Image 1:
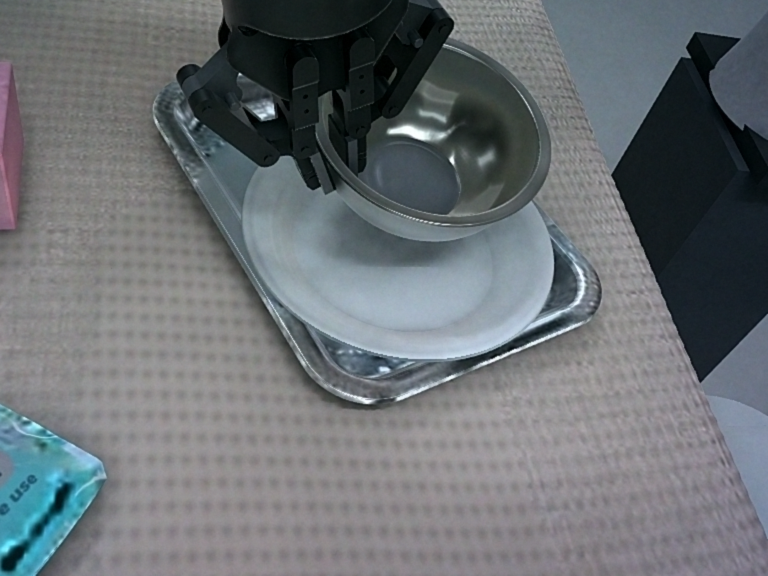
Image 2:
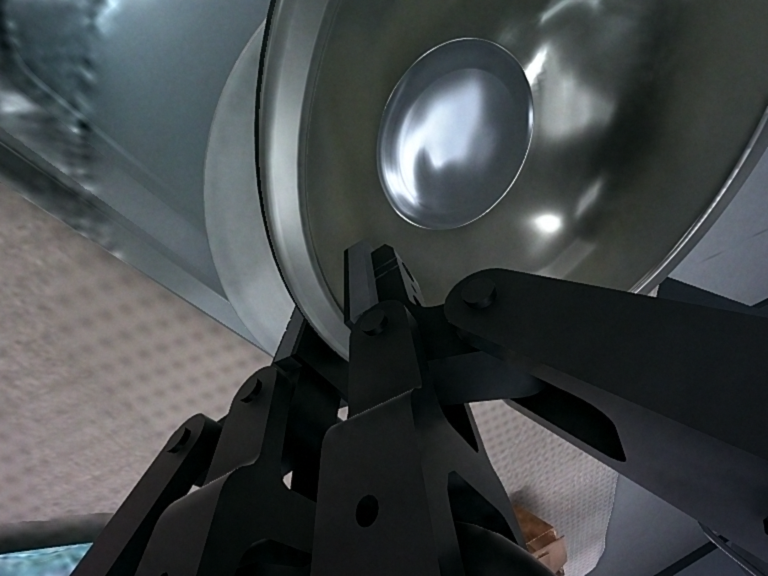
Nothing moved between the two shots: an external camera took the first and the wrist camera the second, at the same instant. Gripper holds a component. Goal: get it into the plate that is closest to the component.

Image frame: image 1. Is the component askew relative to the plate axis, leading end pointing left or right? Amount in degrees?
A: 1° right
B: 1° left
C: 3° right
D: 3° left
D
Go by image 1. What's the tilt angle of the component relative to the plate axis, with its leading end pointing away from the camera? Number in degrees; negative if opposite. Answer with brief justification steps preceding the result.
If it were straight, the component would be seen about 48° from end-on
It's seen about 40° from end-on
Its back end leans 48 - 40 = 8° towards the camera, so its leading end points away from the camera
So: +8
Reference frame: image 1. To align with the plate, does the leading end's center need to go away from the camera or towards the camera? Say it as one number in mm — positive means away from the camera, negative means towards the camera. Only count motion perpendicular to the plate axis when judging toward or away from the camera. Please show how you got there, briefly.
Image 1: leading end at (409, 179), plate at (403, 226)
Image 2: leading end at (457, 147), plate at (446, 231)
Let g be the gap along the axis, d the offset away from image 1's camera, and s the offset to the right in image 1
s ≈ -5.9 mm
In image 1 it looks 27.5 mm out along the axis: 0.71 g + 0.71 d + 0.01 s = 27.5
In image 2 it looks -28.0 mm across the axis (down is positive): -0.92 d - 0.39 s = -28.0
Solving: g = 5.9 mm, d = 32.9 mm
So: -32.9
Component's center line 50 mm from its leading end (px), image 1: (432, 124)
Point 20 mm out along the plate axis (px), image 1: (412, 202)
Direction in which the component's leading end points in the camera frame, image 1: [-0.22, 0.49, 0.84]
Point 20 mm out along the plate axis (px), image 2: (470, 245)
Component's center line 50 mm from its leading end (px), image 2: (561, 186)
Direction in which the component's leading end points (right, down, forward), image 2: [-0.32, -0.54, 0.78]
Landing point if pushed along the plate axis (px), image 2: (449, 147)
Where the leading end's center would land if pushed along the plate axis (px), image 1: (406, 187)
